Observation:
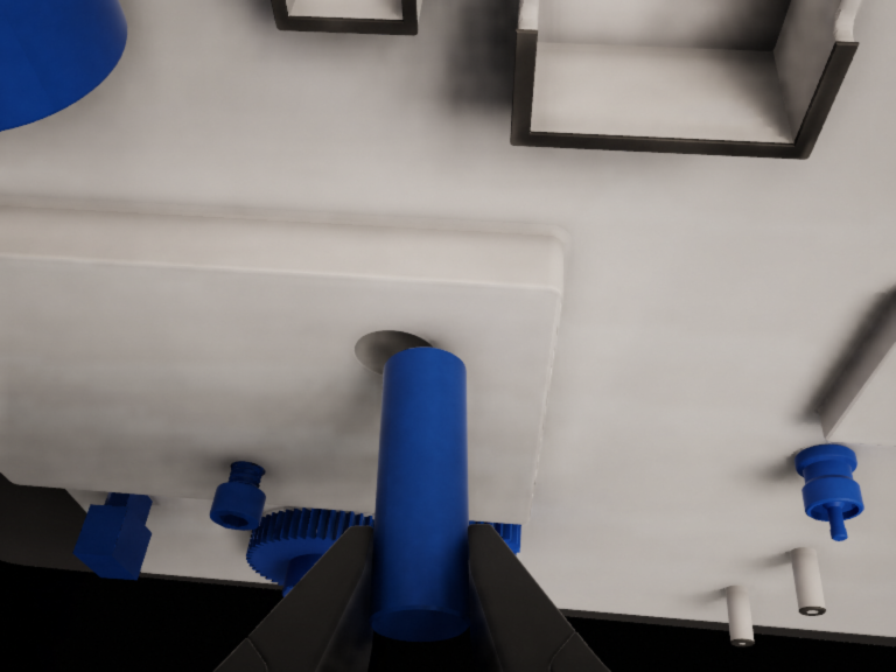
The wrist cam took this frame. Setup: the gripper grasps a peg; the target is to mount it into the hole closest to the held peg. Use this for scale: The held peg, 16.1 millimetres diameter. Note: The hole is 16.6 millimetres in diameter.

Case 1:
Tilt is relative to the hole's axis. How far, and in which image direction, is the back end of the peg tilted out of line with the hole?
5° to the right
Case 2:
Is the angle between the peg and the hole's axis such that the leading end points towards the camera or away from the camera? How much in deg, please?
away, 3°
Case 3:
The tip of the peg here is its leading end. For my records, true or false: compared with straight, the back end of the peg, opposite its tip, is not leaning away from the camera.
True
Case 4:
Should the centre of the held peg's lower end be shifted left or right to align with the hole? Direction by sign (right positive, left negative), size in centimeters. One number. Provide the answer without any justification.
-0.61
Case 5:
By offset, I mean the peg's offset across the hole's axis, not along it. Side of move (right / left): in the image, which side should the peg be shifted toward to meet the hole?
Left
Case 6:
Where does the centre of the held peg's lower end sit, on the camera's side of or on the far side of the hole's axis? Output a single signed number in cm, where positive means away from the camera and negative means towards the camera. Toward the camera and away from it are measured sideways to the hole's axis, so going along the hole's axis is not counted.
-0.46
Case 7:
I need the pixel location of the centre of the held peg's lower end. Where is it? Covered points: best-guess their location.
(425, 370)
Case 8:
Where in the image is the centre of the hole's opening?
(395, 355)
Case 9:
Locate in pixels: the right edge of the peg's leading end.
(466, 373)
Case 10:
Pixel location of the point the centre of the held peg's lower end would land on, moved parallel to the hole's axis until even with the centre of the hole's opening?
(428, 347)
